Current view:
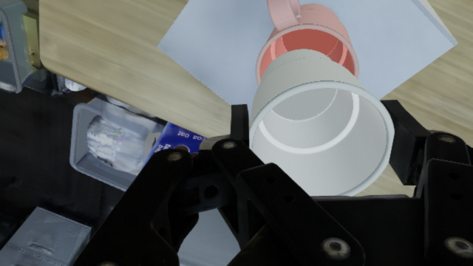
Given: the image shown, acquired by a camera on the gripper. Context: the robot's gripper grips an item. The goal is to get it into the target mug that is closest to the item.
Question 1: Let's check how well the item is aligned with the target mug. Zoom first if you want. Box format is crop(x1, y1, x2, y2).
crop(220, 0, 420, 200)
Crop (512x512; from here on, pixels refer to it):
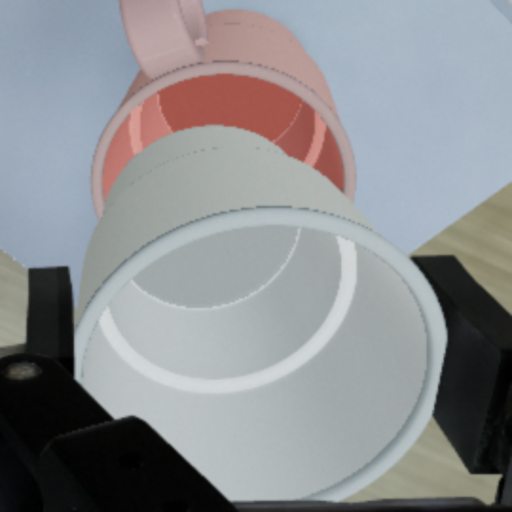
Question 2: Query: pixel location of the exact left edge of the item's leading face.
[101, 221]
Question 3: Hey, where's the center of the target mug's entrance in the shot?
[218, 191]
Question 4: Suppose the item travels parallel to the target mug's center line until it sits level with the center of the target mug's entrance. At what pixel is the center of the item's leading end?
[207, 193]
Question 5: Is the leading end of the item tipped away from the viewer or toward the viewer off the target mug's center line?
away
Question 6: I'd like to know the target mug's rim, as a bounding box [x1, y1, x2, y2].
[101, 75, 343, 289]
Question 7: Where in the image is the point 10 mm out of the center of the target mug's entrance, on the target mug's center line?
[216, 211]
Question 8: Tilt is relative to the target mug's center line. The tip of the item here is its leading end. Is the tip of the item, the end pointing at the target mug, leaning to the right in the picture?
No
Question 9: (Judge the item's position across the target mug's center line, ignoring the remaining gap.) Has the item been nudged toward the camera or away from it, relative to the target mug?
Away from it
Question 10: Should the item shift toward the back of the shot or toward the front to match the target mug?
Toward the front
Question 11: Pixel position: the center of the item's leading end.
[204, 223]
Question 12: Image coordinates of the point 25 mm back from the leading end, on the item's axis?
[219, 272]
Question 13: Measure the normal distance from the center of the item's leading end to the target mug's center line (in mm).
2.7 mm
